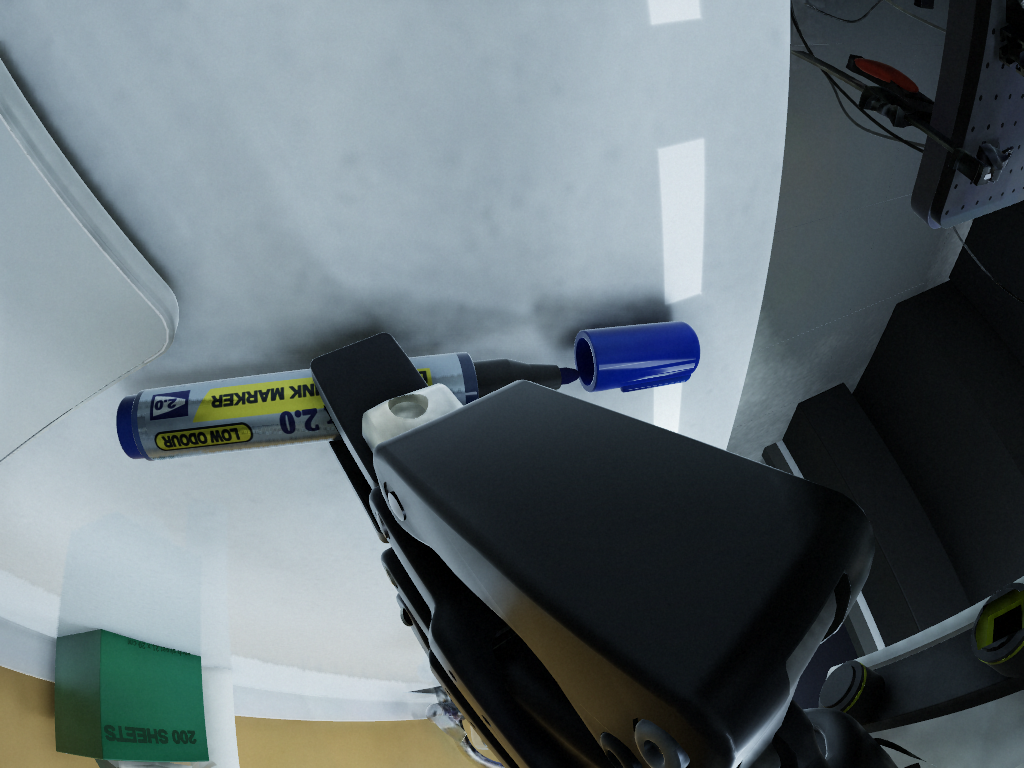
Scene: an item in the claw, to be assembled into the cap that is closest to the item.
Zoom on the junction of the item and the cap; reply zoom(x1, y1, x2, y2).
zoom(460, 310, 620, 470)
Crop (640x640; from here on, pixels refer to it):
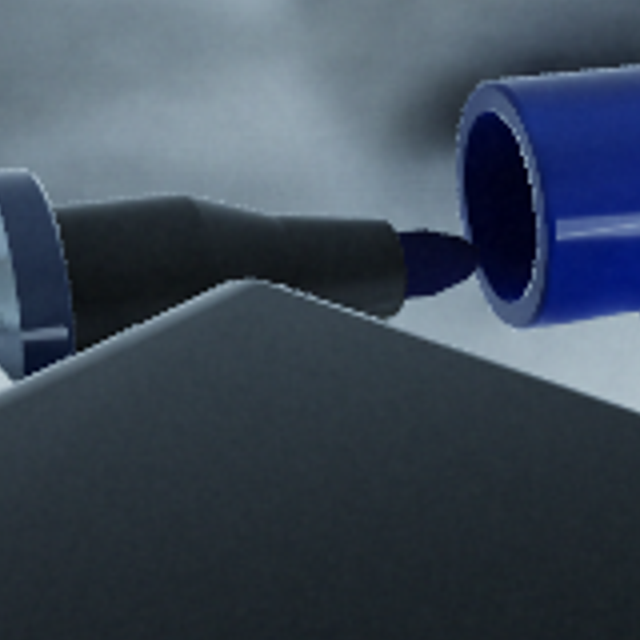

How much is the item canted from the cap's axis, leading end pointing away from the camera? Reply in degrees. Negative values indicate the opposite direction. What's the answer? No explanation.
5

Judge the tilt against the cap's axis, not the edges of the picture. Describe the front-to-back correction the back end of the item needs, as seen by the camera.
Leaning away from the camera
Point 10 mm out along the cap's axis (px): (364, 225)
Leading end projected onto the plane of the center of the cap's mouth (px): (515, 251)

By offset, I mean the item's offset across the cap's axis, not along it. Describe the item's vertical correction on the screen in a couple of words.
Move it up
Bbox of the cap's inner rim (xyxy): [464, 111, 536, 302]
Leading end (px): (479, 256)
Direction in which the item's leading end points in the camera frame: [0.95, -0.11, 0.29]
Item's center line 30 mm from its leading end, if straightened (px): (50, 318)
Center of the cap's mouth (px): (499, 206)

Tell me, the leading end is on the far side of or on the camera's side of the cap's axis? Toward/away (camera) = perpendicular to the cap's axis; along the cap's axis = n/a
Camera's side

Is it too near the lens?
Yes
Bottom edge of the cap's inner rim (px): (512, 303)
